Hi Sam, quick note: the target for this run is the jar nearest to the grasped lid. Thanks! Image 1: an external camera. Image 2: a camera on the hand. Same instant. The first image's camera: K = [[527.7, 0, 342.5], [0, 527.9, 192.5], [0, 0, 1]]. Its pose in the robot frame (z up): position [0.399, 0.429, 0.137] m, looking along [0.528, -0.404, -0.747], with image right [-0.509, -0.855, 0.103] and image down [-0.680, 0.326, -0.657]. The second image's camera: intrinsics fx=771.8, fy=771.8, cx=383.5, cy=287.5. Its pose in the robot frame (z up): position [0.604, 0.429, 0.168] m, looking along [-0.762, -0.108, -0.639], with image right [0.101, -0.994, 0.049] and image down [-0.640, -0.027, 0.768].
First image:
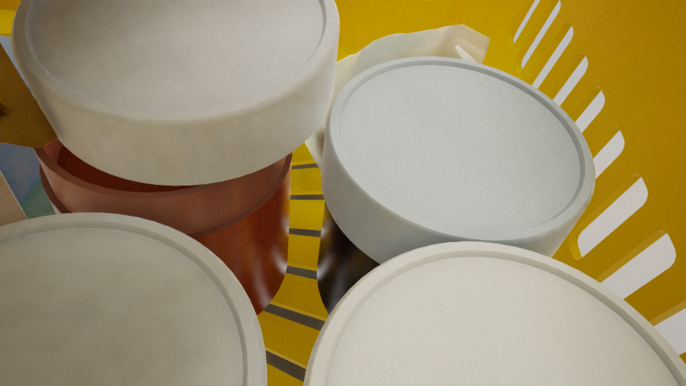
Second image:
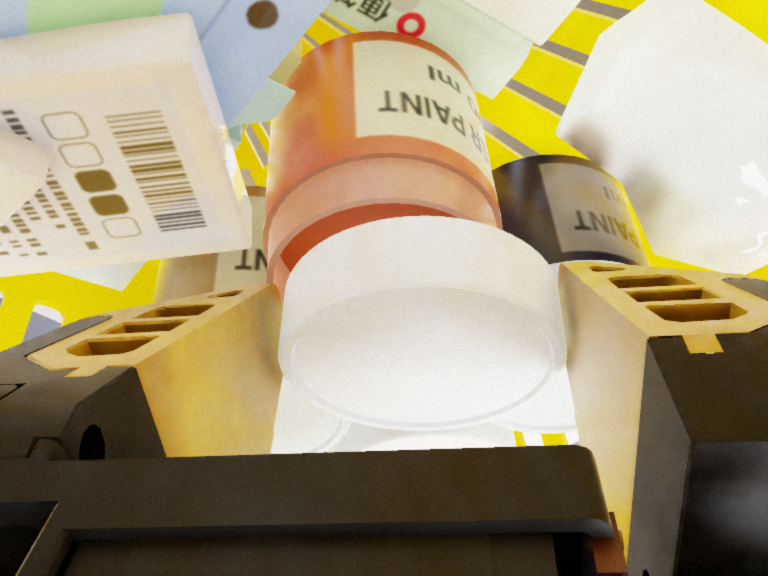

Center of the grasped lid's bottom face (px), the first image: (194,75)
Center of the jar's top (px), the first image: (164,105)
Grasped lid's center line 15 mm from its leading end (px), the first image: (182,8)
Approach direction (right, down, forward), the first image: [-0.10, 0.66, 0.75]
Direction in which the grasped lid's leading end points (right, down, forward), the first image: [-0.09, 0.59, 0.80]
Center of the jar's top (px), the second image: (385,283)
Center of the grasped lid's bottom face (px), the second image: (420,304)
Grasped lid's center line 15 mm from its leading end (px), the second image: (421,369)
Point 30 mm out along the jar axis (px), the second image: (394,411)
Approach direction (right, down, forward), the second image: [-0.05, -0.77, 0.64]
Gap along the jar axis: 5 mm
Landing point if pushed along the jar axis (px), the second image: (418,284)
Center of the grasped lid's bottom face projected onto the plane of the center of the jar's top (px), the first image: (197,96)
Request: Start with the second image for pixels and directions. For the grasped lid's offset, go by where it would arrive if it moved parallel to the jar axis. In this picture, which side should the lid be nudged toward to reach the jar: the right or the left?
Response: It should be nudged toward the left.
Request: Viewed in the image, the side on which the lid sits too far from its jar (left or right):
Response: Right
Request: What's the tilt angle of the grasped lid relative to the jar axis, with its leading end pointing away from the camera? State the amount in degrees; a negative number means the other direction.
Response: -3.2
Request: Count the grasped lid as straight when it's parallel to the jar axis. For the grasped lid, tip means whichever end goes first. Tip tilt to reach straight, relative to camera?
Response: 3.2° away from the camera.
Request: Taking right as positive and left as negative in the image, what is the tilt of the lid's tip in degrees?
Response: 3.9°
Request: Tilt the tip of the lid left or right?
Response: Left
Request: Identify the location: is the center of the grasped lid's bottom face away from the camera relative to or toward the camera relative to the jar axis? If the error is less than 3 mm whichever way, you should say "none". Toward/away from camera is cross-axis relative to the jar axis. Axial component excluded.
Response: none
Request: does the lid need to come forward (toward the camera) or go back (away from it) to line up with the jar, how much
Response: forward, 1 mm
